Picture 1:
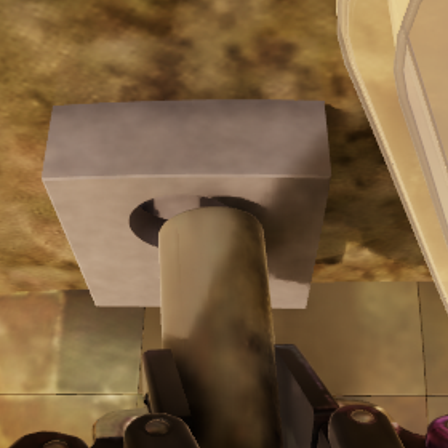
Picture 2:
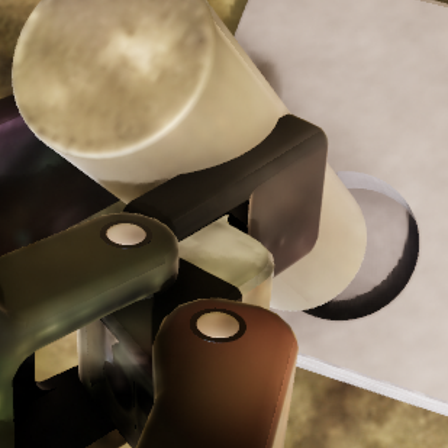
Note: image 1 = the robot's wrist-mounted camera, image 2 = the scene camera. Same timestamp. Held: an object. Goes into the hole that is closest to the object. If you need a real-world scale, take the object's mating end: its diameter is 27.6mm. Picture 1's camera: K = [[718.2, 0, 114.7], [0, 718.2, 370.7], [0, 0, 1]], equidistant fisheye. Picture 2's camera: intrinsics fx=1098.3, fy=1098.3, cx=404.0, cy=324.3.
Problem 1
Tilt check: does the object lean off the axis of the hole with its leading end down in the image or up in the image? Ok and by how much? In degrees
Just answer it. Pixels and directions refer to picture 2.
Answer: down, 1.5 degrees

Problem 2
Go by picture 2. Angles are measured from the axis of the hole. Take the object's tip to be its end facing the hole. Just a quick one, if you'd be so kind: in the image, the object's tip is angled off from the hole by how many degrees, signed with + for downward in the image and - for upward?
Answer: +1.5°

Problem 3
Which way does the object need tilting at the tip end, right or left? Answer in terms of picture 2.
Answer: Left

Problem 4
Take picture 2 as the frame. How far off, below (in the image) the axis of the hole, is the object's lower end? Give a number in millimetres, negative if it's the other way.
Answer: +1

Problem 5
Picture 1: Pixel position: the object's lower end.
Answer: (210, 233)

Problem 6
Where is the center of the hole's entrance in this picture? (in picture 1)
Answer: (184, 225)

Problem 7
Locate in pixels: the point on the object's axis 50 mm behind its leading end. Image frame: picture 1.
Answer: (222, 416)

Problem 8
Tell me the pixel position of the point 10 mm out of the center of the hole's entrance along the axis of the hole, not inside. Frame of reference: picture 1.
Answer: (183, 257)

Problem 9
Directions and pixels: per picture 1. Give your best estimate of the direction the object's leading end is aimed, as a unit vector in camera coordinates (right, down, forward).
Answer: [-0.01, -0.94, 0.34]

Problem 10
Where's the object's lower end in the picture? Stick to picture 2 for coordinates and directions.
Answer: (298, 242)

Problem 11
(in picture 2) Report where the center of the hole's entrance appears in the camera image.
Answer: (342, 244)

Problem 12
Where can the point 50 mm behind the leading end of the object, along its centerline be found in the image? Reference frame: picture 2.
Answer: (195, 141)

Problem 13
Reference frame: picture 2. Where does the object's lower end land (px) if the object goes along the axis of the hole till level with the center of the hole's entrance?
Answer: (303, 248)

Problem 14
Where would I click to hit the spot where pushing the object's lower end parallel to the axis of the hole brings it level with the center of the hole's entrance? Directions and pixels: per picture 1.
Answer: (210, 219)

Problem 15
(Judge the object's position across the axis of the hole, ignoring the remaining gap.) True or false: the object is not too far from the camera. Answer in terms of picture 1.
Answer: True

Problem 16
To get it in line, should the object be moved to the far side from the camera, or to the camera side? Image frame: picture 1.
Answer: To the far side from the camera, 4 mm.
